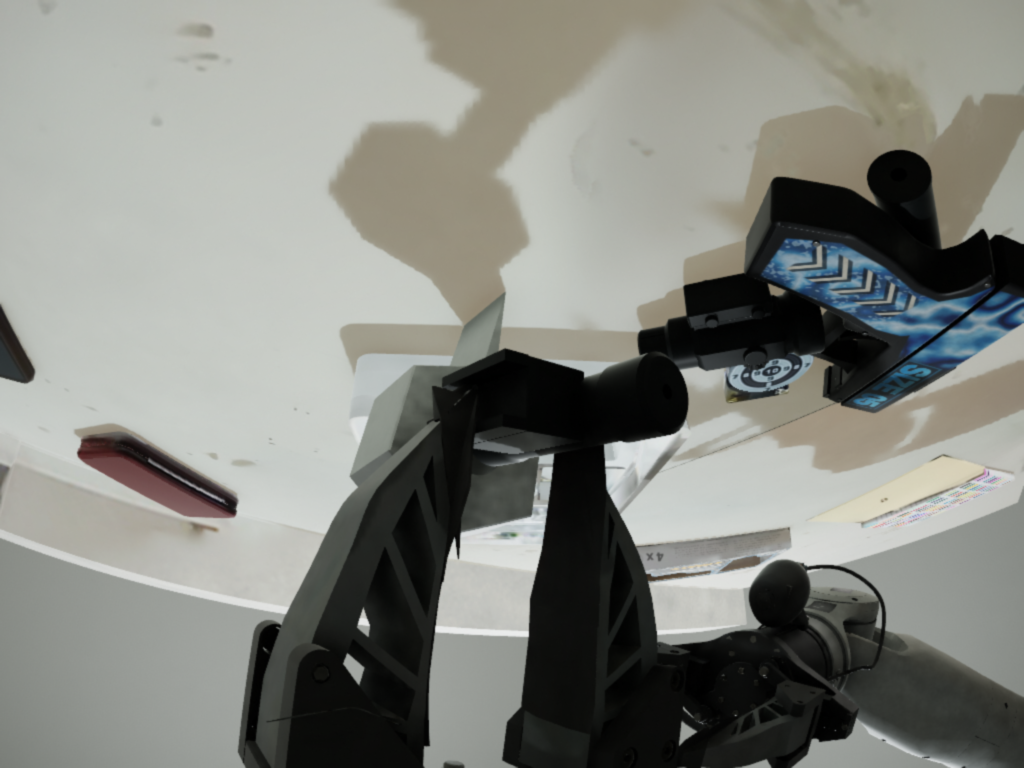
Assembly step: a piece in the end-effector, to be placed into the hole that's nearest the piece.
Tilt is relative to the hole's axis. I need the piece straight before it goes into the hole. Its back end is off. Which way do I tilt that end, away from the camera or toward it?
Away from the camera.
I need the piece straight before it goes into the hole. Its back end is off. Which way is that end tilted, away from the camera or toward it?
Toward the camera.
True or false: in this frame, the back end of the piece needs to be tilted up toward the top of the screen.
True
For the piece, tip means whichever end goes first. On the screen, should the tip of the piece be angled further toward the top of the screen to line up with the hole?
No
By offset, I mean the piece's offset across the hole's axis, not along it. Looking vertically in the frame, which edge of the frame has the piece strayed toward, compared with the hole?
The bottom edge
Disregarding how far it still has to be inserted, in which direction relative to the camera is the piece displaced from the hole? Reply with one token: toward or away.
toward
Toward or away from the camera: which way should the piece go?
Away from the camera
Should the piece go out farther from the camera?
Yes
